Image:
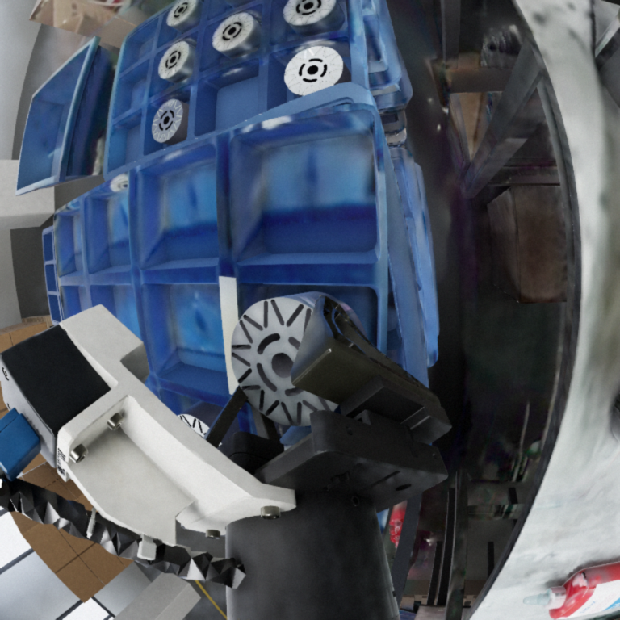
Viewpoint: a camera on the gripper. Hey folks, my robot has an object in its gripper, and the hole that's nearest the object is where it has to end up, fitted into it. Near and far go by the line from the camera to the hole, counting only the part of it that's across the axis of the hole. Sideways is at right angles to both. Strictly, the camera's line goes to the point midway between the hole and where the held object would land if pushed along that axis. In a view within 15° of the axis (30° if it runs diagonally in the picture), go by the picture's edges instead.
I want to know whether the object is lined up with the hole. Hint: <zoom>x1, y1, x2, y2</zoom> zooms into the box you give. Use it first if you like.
<zoom>200, 210, 530, 540</zoom>
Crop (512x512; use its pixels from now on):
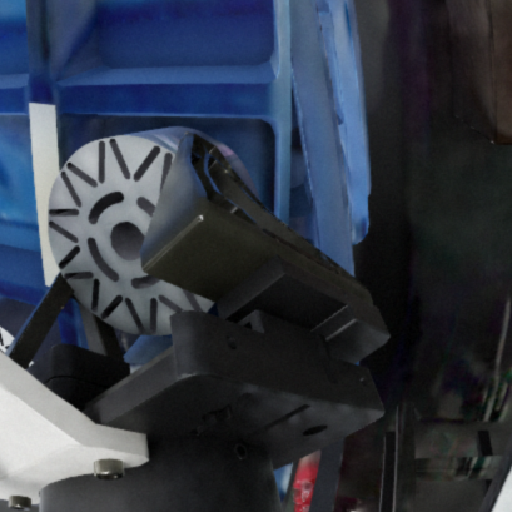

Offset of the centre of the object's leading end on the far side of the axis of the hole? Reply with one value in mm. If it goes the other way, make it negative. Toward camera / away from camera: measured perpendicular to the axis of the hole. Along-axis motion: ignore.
-14

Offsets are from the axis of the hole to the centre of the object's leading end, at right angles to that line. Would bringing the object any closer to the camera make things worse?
Yes

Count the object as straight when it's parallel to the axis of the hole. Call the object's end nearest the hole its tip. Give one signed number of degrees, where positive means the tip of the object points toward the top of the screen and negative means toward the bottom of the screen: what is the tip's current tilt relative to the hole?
-6.2

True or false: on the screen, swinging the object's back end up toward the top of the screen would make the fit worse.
True
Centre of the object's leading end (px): (177, 214)
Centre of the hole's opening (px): (160, 222)
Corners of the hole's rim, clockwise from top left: (53, 112), (281, 115), (274, 333), (73, 297)
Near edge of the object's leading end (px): (240, 159)
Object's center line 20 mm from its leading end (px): (155, 226)
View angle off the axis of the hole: 31.6 degrees
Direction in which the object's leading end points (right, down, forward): [0.45, -0.13, 0.89]
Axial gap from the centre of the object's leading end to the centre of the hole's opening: 8 mm
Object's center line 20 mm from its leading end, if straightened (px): (158, 230)
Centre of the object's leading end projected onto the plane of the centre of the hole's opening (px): (183, 208)
